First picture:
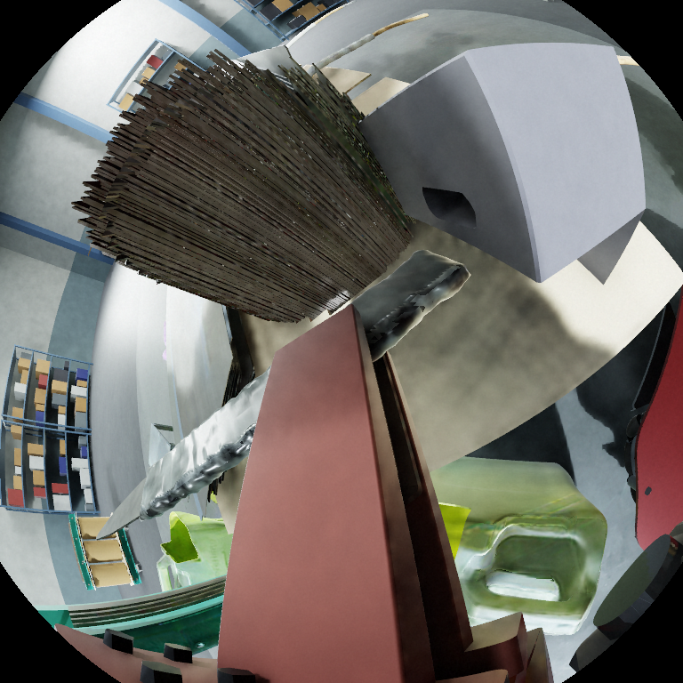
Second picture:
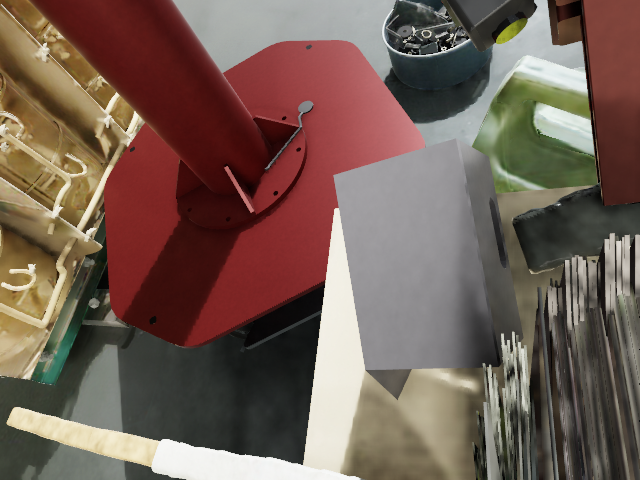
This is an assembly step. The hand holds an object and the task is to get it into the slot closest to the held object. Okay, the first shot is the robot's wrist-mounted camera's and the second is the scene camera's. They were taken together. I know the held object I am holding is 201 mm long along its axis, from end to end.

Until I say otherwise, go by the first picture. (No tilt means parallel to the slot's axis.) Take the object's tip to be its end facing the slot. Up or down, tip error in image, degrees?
Up 7°

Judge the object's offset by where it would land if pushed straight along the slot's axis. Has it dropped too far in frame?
Yes

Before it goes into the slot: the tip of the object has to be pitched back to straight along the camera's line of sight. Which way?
Toward the lens

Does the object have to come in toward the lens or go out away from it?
in
